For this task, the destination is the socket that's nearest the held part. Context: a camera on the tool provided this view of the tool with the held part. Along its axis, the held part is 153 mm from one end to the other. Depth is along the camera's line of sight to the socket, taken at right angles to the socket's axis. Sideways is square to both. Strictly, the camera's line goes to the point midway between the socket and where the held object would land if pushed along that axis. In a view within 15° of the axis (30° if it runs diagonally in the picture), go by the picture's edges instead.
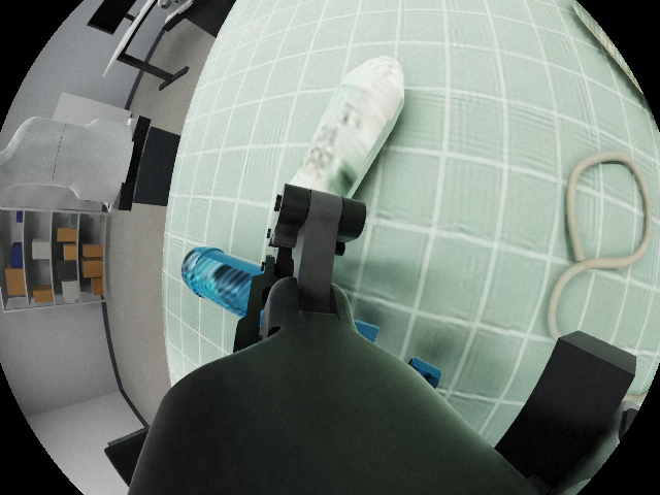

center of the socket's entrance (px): (405, 370)
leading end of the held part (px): (375, 338)
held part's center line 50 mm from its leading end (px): (300, 312)
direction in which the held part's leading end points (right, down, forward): [0.91, 0.24, -0.33]
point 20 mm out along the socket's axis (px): (375, 354)
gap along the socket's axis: 24.9 mm
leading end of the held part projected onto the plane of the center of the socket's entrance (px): (412, 357)
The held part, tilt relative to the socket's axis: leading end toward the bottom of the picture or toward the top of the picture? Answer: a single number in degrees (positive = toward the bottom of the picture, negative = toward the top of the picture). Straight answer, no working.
-10
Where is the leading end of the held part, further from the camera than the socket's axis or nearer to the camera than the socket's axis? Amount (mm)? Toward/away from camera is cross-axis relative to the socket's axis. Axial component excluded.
Unclear from this view: somewhere between 11.0 mm nearer and 8.0 mm further. A closer look or another angle would help.
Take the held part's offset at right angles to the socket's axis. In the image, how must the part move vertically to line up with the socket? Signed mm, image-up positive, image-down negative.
-8.5 mm
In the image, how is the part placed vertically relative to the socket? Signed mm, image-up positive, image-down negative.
+8.5 mm
